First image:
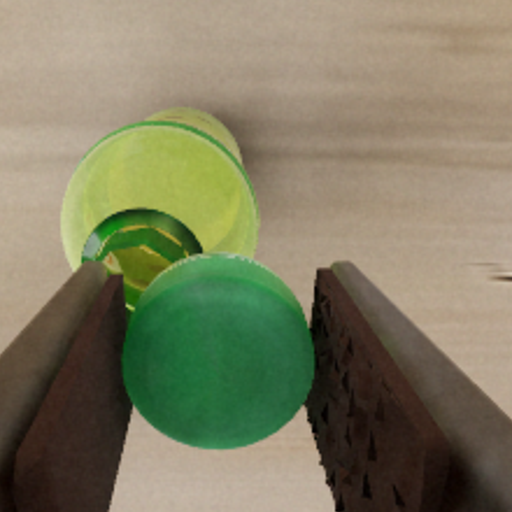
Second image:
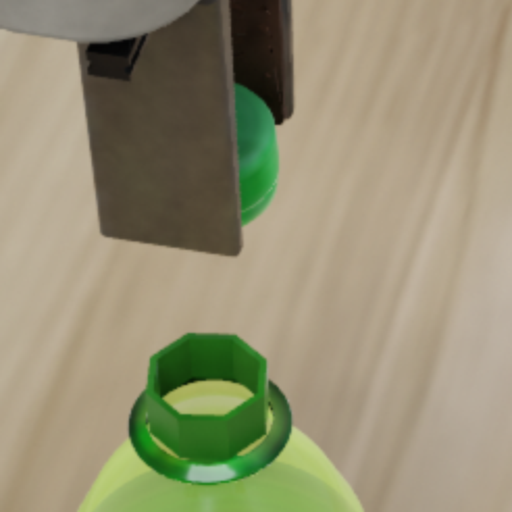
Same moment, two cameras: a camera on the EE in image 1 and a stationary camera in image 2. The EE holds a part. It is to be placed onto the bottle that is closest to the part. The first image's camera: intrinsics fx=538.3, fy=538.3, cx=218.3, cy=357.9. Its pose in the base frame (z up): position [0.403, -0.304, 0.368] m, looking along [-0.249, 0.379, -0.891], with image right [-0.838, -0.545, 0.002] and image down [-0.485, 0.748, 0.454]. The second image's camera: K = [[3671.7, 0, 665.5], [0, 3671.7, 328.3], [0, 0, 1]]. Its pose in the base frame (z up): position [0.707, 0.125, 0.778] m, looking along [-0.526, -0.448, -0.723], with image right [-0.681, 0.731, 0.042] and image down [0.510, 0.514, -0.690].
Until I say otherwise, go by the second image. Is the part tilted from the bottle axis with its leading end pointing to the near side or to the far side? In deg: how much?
1° to the near side
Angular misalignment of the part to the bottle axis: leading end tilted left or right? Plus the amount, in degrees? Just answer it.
1° right
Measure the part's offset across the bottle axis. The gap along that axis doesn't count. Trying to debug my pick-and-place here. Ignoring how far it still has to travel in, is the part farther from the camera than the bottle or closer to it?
Farther
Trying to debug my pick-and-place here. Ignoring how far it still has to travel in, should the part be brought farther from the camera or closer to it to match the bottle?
Closer
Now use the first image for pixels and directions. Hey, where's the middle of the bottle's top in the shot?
[137, 290]
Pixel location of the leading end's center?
[217, 333]
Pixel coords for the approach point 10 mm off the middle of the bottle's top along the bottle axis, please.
[131, 305]
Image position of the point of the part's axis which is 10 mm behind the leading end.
[218, 359]
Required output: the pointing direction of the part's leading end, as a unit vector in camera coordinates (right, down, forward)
[-0.01, -0.44, 0.90]
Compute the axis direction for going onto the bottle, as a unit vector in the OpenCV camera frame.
[0.00, -0.45, 0.89]
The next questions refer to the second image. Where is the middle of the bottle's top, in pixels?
[206, 376]
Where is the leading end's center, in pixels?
[202, 183]
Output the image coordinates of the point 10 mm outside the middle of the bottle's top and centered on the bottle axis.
[204, 340]
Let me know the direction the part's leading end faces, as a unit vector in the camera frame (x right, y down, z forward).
[-0.03, 0.70, 0.72]
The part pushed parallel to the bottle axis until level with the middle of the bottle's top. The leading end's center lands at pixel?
[210, 305]
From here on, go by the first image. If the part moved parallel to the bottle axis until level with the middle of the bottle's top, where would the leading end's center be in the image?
[217, 273]
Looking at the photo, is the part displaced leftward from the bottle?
No
